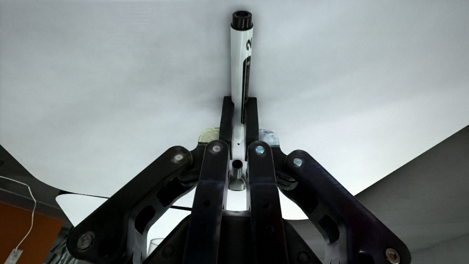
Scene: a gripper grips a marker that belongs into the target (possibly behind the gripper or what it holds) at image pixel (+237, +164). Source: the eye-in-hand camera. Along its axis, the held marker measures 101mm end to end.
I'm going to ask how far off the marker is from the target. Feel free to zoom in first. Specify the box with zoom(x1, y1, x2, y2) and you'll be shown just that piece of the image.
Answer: zoom(190, 100, 290, 200)
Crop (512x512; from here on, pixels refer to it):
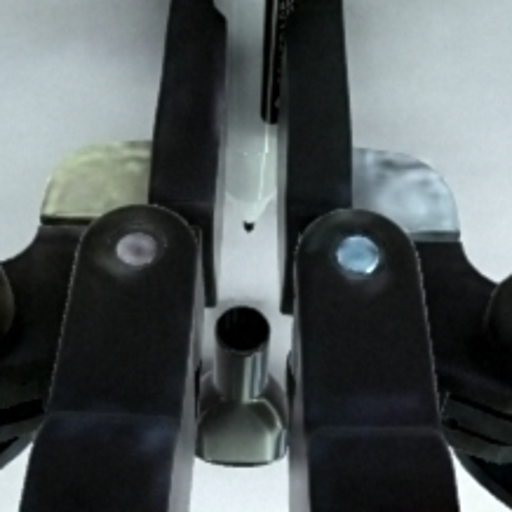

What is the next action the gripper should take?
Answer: Move the marker 1.9 mm toward the camera. Then push it straight in.

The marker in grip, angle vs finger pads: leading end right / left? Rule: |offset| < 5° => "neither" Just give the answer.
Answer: neither

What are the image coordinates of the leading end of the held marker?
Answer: (248, 234)

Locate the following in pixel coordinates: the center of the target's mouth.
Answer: (242, 328)

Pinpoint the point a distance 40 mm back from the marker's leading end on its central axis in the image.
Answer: (253, 53)

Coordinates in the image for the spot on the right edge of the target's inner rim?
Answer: (267, 329)

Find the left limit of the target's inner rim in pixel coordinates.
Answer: (218, 327)

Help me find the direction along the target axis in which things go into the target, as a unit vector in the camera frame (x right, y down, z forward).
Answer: [-0.01, 0.65, 0.76]

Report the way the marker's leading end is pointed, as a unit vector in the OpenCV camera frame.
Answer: [0.00, 0.64, 0.77]

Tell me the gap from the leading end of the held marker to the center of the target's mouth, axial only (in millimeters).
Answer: 25.2 mm

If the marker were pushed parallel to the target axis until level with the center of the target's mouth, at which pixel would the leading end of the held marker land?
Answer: (244, 319)

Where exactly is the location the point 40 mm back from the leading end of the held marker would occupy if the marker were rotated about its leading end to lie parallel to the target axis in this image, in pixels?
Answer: (257, 51)

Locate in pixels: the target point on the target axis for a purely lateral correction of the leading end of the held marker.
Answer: (246, 243)
